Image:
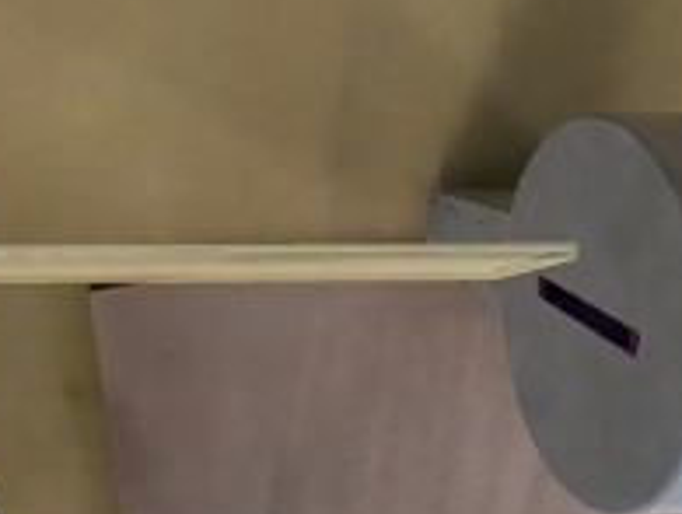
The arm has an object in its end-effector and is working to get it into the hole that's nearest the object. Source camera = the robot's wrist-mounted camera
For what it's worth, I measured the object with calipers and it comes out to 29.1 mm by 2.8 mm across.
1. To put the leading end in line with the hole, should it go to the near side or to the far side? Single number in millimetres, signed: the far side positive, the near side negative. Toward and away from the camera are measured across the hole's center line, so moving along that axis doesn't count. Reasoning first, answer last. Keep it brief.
Leading end at [540, 262], hole at [582, 312]
Gap along the axis ≈ 7.2 mm
Pushed straight in, it lands at [579, 261]
Its miss has a component of 0.8 px to the far side
Scale that way ≈ 2.87 px/mm
Offset = 0.8 / 2.87 = 0.3 mm
Answer: -0.3

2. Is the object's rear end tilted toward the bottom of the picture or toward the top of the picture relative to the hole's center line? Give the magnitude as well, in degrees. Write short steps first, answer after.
Leading end at [540, 262]
50 mm back along its center line: [255, 263]
If it were straight, that would be at [254, 269]
The difference has a component of 6.4 px toward the top of the picture
At about 6.08 px/mm, that's 6.4 / 6.08 = 1.1 mm
Its rear end leans asin(1.1 / 50) = 1° that way, so its leading end points toward the bottom of the picture
Answer: Up, 1 degree

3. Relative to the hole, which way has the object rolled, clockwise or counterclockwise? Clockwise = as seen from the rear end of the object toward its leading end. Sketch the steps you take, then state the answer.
Across its leading end, its midline runs from [539, 254] to [540, 270]
Matched to the hole, that would run from [541, 254] to [539, 269]
So it's rolled about 22° counterclockwise
Answer: Counterclockwise

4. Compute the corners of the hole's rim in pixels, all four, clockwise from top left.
[544, 278], [630, 329], [628, 352], [542, 297]

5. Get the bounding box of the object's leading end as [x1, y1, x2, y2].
[504, 242, 582, 271]

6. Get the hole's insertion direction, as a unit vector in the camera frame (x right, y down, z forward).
[0.99, -0.02, 0.15]

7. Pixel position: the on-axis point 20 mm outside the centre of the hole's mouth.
[472, 316]

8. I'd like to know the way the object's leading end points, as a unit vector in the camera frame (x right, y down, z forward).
[0.99, 0.00, 0.17]
